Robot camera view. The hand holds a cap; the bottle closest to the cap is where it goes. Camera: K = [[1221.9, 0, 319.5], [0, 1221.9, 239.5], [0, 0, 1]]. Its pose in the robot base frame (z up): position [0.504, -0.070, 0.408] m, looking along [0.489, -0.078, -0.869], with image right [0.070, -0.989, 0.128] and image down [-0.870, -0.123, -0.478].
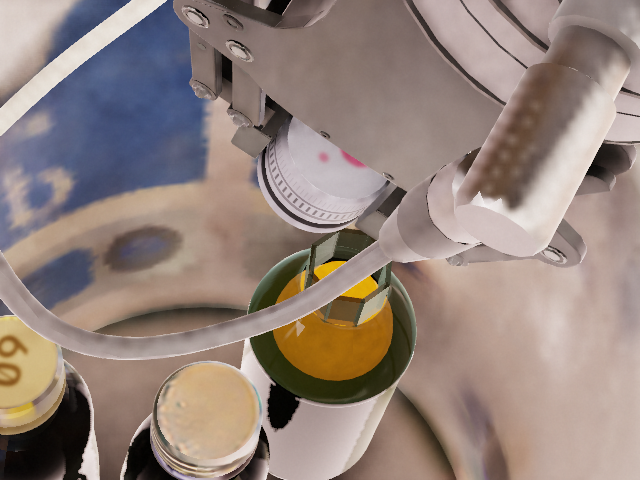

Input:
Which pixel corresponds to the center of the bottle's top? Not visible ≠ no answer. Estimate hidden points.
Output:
x=350, y=264

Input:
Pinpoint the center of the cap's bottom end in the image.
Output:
x=313, y=177

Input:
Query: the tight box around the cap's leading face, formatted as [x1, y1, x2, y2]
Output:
[257, 123, 368, 232]

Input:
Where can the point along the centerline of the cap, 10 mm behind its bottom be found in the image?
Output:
x=328, y=160

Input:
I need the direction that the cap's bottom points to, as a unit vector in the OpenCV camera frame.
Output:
[-0.36, 0.35, 0.87]

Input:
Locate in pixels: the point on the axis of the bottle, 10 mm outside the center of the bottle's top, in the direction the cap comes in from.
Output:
x=356, y=246

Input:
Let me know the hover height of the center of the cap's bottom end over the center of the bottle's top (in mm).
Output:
34.6

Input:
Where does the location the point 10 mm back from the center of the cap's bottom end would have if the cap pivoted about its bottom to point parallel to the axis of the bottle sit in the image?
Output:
x=318, y=155

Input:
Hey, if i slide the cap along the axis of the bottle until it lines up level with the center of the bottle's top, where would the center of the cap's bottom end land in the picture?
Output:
x=297, y=244

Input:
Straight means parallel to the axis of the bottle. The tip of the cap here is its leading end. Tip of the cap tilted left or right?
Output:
Left

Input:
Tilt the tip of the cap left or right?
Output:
Right

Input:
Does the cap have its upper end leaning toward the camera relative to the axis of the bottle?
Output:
yes

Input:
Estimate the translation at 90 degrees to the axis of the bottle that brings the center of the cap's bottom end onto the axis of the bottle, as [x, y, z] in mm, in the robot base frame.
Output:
[-3.9, -14.6, 0.0]

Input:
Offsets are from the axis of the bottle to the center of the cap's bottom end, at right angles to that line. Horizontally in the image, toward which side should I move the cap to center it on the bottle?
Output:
The right.

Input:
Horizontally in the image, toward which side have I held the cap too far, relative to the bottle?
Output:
The left.

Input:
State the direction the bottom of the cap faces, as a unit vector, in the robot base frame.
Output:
[0.09, 0.24, -0.97]

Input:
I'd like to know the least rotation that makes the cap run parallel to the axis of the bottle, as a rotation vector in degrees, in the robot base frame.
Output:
[-14, 5, 0]

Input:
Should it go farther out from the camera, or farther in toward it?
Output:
Farther in toward the camera, 1.4 mm.

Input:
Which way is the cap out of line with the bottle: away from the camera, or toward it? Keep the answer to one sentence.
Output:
It is out of line away from the camera.
